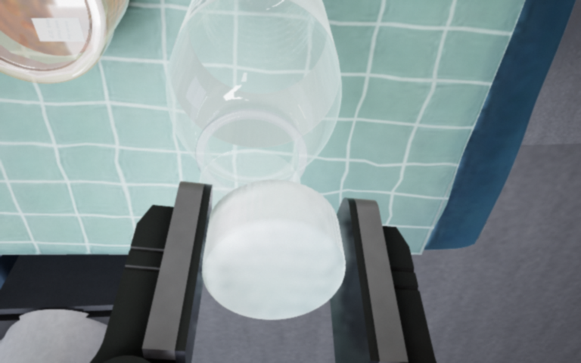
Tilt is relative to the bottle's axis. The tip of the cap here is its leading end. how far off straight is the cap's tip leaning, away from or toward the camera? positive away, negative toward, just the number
+4°

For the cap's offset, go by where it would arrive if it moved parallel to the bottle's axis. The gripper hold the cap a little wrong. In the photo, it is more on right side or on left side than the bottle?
Right side

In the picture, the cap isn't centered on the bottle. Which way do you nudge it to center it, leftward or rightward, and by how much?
Leftward, 5.8 mm
